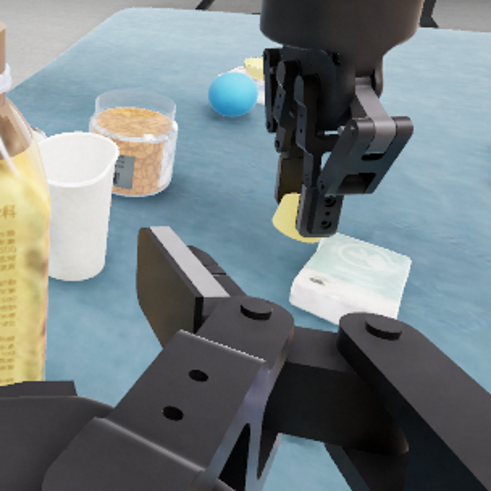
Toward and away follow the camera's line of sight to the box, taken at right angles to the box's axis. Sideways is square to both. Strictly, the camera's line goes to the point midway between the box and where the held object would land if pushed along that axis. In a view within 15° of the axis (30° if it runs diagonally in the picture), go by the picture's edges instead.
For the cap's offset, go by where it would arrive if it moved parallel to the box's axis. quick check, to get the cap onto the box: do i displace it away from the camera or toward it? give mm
toward the camera, 12 mm
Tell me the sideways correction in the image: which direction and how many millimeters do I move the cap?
Right, 37 mm
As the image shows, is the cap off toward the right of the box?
No
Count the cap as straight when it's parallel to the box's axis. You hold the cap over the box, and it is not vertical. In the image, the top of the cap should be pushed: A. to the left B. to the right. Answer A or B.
A
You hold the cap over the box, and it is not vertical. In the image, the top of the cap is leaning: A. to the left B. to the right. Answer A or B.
B
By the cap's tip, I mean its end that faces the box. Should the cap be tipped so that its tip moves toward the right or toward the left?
Its tip should move toward the right.
